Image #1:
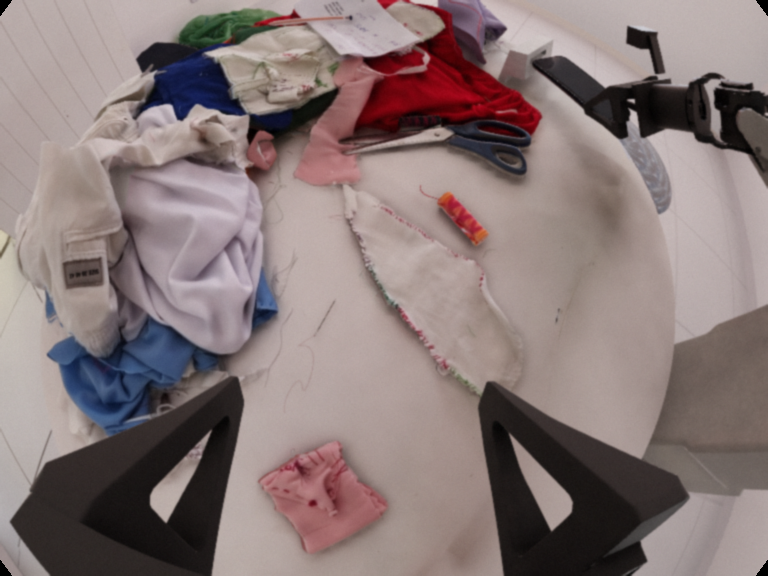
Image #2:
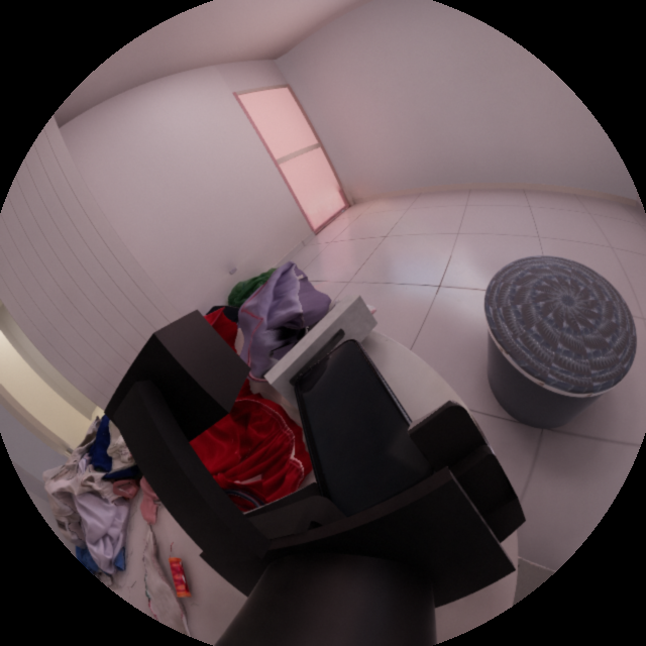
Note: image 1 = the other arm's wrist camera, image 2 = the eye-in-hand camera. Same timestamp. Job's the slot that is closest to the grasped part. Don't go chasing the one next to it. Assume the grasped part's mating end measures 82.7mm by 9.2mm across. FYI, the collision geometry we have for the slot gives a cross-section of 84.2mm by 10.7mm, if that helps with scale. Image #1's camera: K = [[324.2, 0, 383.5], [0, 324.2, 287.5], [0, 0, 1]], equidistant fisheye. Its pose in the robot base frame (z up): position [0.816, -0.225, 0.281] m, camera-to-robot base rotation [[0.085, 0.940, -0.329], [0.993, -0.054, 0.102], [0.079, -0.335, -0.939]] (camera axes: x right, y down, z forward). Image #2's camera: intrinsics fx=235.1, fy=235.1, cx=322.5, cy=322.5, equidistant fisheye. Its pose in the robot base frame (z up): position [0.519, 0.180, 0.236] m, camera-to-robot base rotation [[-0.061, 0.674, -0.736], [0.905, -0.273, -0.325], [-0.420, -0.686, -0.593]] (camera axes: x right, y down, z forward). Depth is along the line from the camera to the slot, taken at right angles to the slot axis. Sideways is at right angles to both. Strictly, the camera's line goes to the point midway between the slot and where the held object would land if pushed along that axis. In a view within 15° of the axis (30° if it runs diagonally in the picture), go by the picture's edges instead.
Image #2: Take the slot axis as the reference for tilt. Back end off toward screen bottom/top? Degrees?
Toward screen bottom, 26°
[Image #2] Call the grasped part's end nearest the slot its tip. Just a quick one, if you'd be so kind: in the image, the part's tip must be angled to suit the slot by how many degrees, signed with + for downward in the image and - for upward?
+26°
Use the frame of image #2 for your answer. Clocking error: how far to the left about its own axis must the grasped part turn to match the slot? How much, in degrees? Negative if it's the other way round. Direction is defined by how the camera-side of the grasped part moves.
-6
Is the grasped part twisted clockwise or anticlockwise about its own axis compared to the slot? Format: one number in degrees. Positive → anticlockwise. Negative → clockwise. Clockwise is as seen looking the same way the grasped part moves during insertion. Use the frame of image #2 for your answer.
6
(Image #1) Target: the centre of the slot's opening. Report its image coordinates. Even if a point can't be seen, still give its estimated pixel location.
(538, 56)
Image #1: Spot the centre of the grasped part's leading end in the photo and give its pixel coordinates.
(545, 59)
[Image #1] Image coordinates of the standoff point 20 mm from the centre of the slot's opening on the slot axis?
(549, 60)
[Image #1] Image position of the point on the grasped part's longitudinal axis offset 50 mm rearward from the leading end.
(567, 75)
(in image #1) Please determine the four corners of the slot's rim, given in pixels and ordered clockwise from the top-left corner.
(530, 59), (546, 49), (545, 54), (529, 65)
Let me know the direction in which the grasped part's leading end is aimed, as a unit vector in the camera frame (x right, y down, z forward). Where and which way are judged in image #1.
[-0.45, -0.82, 0.35]
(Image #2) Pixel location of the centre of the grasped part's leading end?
(323, 360)
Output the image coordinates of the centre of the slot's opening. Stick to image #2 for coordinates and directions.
(318, 357)
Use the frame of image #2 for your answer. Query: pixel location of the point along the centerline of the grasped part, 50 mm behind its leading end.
(337, 393)
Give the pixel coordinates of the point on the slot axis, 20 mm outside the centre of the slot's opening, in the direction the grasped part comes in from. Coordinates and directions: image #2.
(327, 361)
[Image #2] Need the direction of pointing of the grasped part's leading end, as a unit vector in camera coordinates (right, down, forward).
[-0.24, -0.47, 0.85]
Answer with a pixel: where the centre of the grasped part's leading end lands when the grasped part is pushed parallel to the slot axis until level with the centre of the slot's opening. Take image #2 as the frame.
(317, 357)
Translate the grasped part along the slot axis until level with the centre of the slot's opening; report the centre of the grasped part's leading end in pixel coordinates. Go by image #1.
(538, 56)
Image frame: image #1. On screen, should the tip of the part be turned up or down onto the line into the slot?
down
